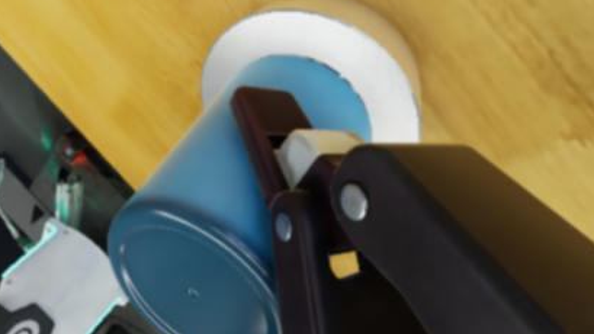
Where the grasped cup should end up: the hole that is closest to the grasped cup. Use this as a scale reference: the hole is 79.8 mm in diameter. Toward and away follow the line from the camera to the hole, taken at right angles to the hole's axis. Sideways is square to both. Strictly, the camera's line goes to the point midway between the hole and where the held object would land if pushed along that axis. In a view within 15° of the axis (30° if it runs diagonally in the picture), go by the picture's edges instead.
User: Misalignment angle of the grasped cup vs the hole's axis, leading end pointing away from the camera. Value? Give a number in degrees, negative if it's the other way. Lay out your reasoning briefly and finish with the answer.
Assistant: If it were straight, the grasped cup would be seen about 41° from end-on
It's seen about 35° from end-on
Its rear end leans 41 - 35 = 6° towards the camera, so its leading end points away from the camera
Final answer: 6
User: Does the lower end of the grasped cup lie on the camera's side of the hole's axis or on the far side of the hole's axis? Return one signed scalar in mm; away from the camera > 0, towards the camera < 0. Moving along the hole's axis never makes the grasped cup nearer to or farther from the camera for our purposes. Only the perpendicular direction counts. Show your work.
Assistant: Leading end at (289, 130), hole at (294, 121)
Gap along the axis ≈ 14.5 mm
Pushed straight in, it lands at (299, 115)
Its miss has a component of 8.1 px towards the camera
Scale that way ≈ 1.44 px/mm
Offset = 8.1 / 1.44 = 5.6 mm
Final answer: -5.6
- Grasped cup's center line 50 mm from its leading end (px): (246, 202)
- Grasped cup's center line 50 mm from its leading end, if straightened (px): (240, 209)
